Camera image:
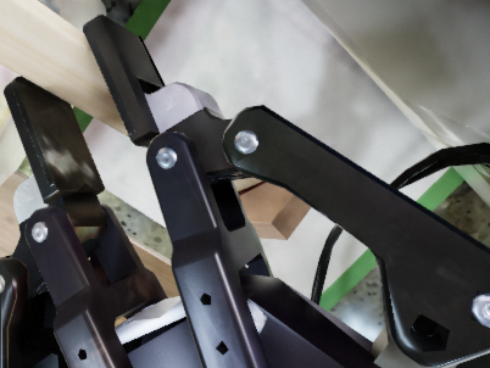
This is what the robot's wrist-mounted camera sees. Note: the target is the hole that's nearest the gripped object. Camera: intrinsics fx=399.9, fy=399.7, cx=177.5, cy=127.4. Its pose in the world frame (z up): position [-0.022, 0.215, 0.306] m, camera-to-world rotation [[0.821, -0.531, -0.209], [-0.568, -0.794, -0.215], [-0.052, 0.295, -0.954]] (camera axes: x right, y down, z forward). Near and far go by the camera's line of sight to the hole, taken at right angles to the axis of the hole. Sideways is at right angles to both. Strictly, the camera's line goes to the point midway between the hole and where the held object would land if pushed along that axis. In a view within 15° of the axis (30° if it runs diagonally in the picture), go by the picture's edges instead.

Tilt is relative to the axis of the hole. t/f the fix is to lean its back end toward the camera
false
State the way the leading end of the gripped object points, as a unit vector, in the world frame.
[0.08, -0.73, -0.68]
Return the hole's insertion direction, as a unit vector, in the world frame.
[0.00, -0.87, -0.50]
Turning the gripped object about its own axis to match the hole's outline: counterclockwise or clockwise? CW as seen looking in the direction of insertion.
counterclockwise
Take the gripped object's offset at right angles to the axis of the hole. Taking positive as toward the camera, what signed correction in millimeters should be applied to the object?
-6 mm
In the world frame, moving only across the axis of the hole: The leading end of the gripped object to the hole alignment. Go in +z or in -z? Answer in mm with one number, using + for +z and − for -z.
-5
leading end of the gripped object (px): (252, 181)
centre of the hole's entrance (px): (253, 181)
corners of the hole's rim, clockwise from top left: (229, 186), (274, 163), (279, 175), (233, 198)
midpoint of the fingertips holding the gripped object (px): (71, 59)
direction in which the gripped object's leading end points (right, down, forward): [0.51, 0.34, 0.79]
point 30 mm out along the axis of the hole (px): (232, 156)
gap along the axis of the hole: 9 mm
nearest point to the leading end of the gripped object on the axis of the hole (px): (247, 173)
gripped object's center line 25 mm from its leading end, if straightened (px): (233, 159)
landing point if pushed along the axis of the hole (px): (258, 188)
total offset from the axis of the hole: 6 mm
